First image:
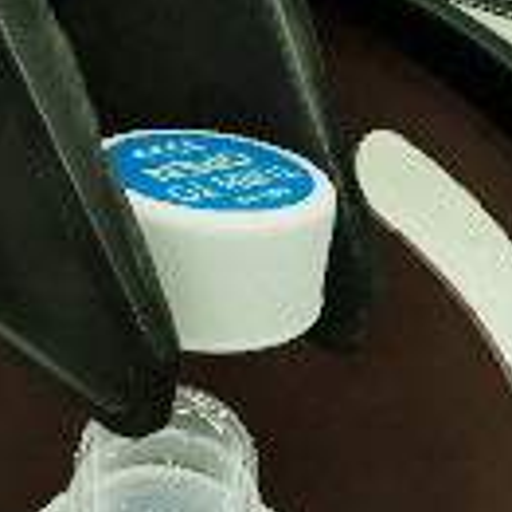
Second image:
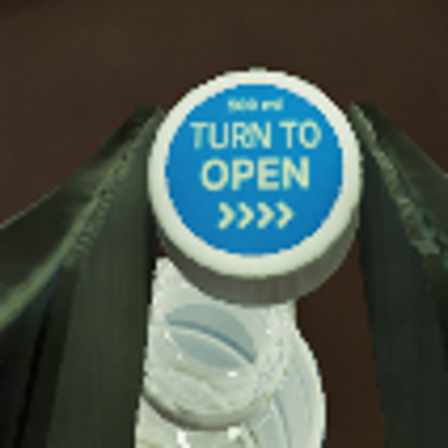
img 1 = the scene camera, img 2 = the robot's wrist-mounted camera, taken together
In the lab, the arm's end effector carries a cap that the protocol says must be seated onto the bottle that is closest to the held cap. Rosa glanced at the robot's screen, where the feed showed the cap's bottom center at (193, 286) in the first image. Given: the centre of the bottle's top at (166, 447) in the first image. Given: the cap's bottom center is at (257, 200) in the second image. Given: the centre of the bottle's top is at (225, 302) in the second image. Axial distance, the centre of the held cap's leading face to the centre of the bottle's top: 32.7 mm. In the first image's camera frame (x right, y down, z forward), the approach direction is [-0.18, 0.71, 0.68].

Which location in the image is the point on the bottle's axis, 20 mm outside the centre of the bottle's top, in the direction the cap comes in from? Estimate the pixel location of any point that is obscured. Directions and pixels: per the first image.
(174, 353)
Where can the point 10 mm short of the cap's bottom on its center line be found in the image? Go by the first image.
(202, 208)
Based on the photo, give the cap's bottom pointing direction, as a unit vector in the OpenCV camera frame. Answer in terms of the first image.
[-0.17, 0.88, 0.44]
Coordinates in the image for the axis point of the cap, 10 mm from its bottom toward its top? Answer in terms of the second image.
(255, 177)
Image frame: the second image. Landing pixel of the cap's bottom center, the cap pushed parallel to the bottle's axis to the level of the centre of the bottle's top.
(221, 294)
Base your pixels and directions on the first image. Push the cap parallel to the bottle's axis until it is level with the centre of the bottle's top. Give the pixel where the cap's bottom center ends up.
(176, 451)
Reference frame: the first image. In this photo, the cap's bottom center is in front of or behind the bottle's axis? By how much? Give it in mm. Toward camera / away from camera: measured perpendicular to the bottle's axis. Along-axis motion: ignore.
In front, 0.6 mm
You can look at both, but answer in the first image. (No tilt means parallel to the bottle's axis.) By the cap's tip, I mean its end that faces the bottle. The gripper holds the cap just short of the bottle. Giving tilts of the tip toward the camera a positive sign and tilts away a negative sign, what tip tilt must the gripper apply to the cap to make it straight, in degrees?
-16.9°
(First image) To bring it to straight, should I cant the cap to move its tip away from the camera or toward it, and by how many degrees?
Tip away from the camera, 16.9°
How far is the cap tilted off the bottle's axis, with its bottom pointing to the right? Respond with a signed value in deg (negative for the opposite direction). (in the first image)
-0.8
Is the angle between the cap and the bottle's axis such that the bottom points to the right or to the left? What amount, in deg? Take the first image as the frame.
Left, 0.8°
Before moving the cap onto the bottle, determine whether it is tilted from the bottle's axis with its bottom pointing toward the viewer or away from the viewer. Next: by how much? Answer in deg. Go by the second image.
Away, 15.0°
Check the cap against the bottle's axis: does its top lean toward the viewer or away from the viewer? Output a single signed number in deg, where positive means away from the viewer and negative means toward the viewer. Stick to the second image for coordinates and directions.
-15.0
